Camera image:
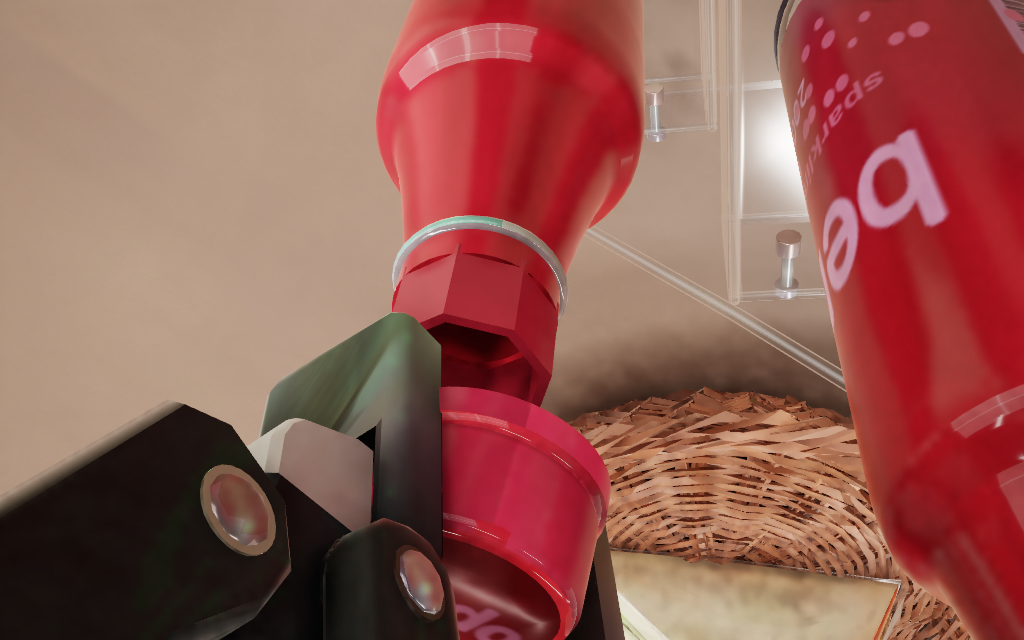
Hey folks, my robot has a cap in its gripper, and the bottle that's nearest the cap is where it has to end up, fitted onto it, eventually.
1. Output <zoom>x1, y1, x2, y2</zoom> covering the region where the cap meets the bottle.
<zoom>240, 180, 700, 640</zoom>
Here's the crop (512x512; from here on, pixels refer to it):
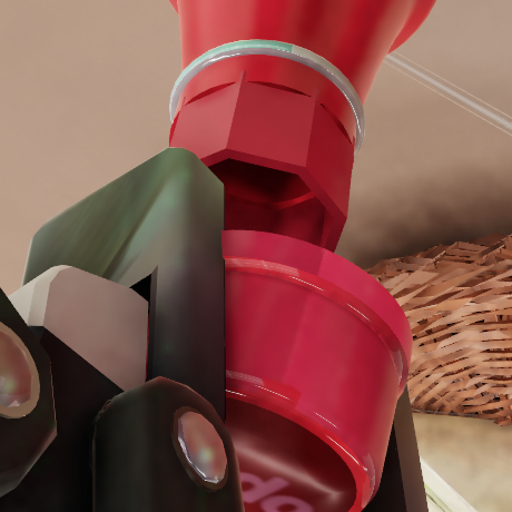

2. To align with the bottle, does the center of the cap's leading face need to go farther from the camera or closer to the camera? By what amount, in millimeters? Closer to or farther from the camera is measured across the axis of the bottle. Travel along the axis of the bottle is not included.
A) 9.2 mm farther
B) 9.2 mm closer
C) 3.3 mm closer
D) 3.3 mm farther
D

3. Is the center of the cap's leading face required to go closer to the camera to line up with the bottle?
no

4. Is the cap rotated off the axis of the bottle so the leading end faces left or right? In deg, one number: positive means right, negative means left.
+8

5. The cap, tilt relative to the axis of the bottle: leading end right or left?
right

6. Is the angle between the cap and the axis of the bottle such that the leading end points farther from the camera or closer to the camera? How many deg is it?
4° closer

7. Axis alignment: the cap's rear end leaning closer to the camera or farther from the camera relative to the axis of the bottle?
farther
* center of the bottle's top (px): x=247, y=222
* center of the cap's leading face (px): x=278, y=321
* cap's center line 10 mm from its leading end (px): x=253, y=400
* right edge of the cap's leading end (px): x=410, y=359
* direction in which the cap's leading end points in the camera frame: [0.25, -0.70, 0.68]
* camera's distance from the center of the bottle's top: 12.9 cm
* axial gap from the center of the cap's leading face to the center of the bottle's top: 16.4 mm
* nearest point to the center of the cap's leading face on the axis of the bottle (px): x=226, y=330
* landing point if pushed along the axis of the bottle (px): x=295, y=212
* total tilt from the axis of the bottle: 9°
